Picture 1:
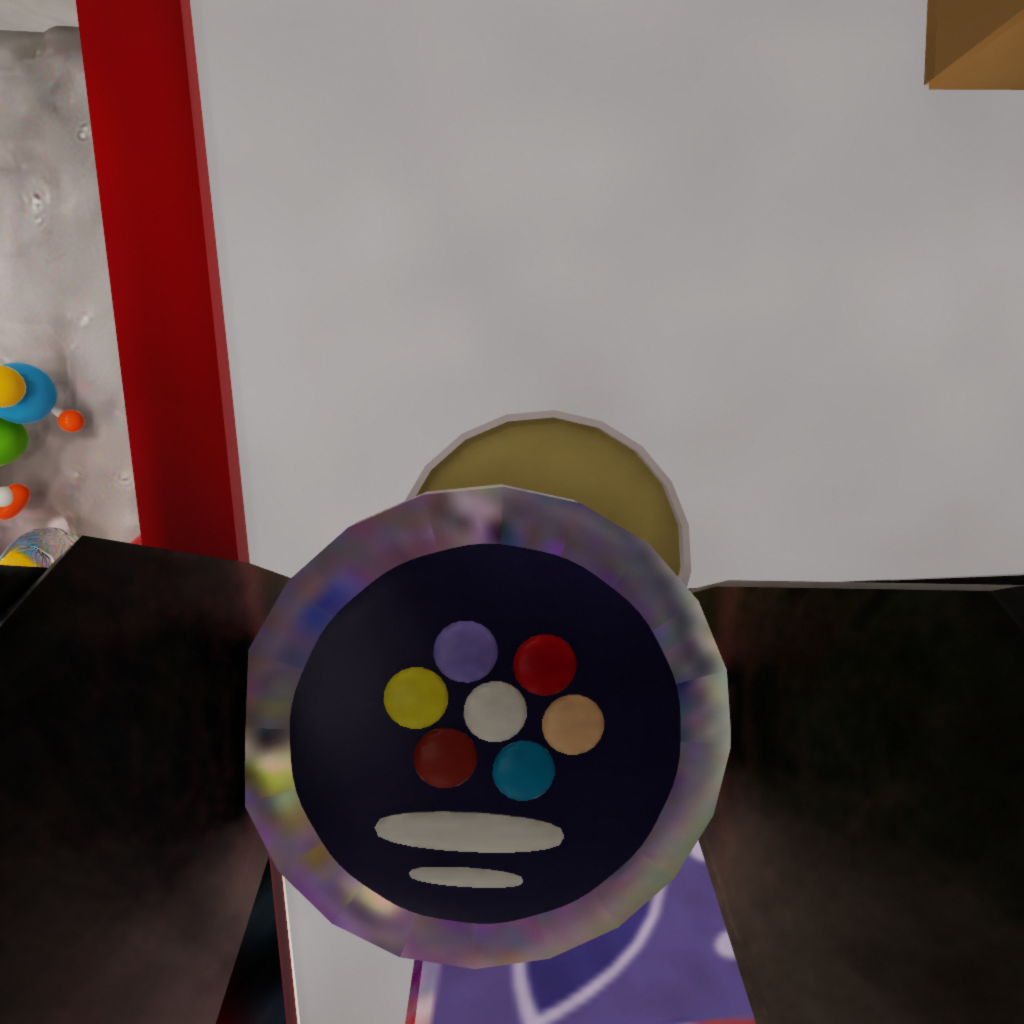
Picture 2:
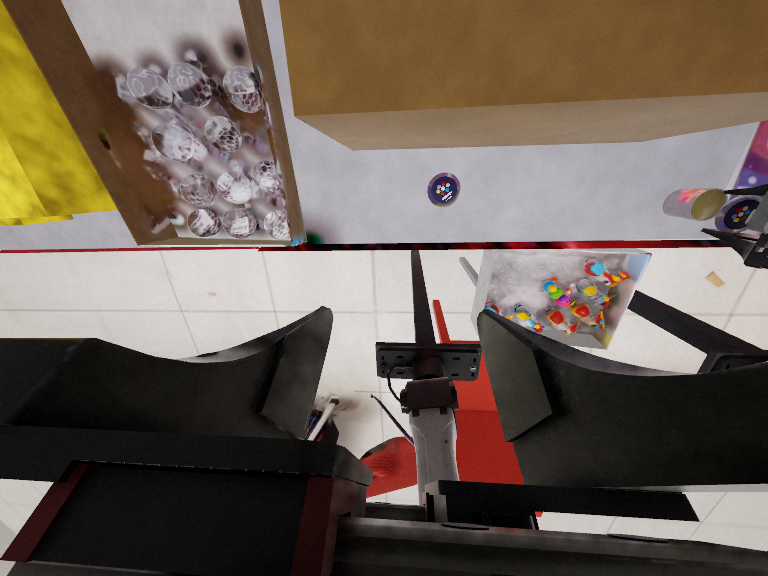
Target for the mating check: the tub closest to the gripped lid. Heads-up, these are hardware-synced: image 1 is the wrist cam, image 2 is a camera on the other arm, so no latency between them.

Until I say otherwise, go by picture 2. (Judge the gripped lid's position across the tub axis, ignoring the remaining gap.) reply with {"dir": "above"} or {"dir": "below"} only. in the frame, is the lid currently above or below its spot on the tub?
{"dir": "below"}
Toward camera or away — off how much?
10.7 mm away from the camera.
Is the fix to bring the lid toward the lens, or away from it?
Toward the lens, 10.7 mm.
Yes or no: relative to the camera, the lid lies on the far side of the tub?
Yes
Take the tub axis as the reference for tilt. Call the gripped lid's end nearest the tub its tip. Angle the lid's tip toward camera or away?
toward
